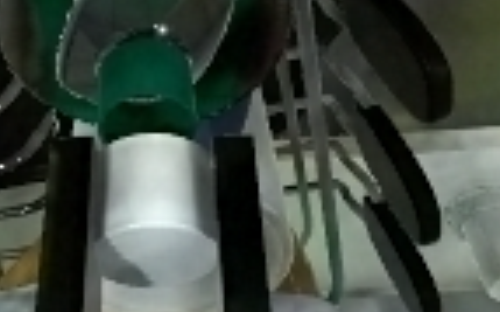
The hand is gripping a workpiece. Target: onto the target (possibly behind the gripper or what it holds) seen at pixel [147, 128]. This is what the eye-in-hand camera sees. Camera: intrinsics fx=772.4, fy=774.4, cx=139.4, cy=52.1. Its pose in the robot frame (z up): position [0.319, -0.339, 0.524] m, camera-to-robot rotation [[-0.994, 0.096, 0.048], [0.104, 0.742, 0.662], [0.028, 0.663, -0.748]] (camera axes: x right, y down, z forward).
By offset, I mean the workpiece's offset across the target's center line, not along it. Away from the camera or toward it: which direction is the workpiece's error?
Toward the camera.
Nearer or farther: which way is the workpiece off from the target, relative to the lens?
Nearer
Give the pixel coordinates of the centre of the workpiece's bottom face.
(152, 170)
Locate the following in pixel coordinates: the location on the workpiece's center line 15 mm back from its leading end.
(154, 243)
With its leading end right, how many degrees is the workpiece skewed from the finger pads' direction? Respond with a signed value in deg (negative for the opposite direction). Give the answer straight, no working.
-1
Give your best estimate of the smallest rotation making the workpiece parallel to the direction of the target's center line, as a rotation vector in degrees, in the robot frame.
[6, -1, 0]
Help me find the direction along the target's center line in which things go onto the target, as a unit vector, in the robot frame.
[0.00, 0.00, -1.00]
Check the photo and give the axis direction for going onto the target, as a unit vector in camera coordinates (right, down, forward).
[-0.03, -0.66, 0.75]
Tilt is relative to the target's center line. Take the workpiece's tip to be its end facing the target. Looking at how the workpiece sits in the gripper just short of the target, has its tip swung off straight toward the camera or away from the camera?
Its tip has swung 6° toward the camera.
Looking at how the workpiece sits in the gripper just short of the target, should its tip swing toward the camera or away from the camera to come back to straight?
Its tip should swing 6° away from the camera.
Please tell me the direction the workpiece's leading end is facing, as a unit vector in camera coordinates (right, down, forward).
[-0.01, -0.74, 0.67]
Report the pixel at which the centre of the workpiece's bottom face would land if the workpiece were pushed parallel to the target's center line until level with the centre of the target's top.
(149, 118)
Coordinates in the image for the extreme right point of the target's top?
(198, 125)
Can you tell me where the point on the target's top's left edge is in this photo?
(97, 130)
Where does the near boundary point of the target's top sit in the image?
(145, 92)
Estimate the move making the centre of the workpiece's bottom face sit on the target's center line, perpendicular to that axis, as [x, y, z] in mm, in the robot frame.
[0.6, 2.7, 0.0]
